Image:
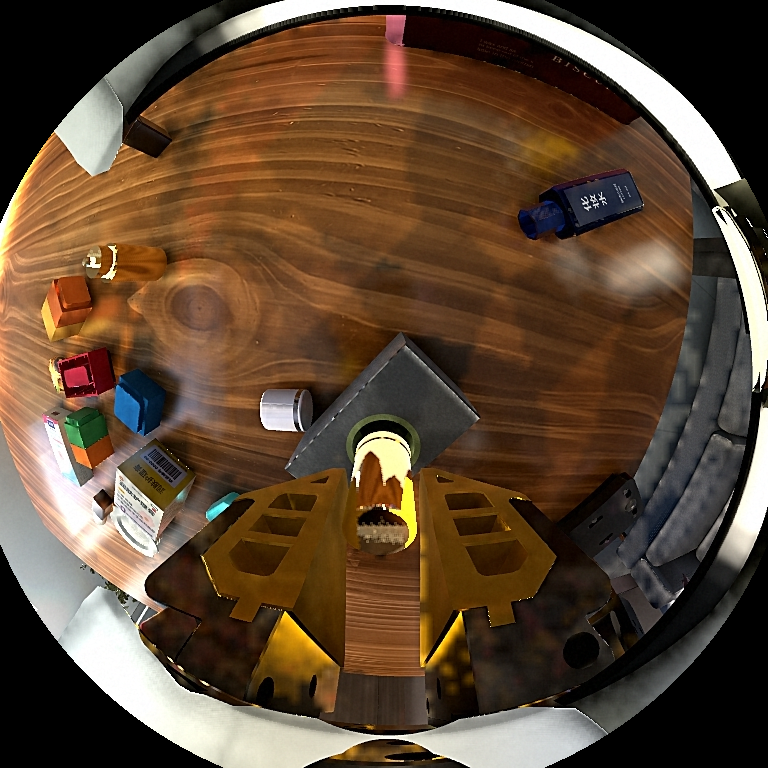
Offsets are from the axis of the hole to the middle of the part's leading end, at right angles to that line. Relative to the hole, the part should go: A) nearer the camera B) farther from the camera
B

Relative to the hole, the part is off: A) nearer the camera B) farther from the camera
A

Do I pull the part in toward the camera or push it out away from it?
Push it out away from the camera, 2 mm.
